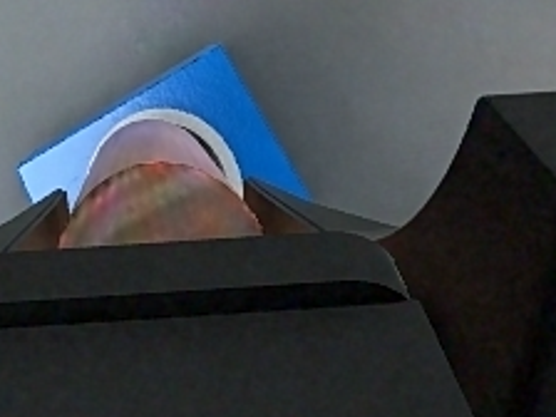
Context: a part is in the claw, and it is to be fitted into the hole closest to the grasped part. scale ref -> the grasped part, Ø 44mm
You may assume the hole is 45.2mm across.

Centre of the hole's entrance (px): (163, 194)
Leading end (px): (151, 188)
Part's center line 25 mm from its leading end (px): (153, 205)
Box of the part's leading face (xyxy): [88, 119, 215, 263]
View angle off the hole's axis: 12°

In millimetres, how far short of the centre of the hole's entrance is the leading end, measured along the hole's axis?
Hard to tell when looking along the axis: probably 0 to 11 mm. A side view would settle it.
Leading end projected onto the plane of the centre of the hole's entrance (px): (151, 187)
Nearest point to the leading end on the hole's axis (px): (164, 195)

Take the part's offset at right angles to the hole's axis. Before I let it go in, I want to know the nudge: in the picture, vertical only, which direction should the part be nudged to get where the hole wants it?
Down

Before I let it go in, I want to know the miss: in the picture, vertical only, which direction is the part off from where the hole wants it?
Up
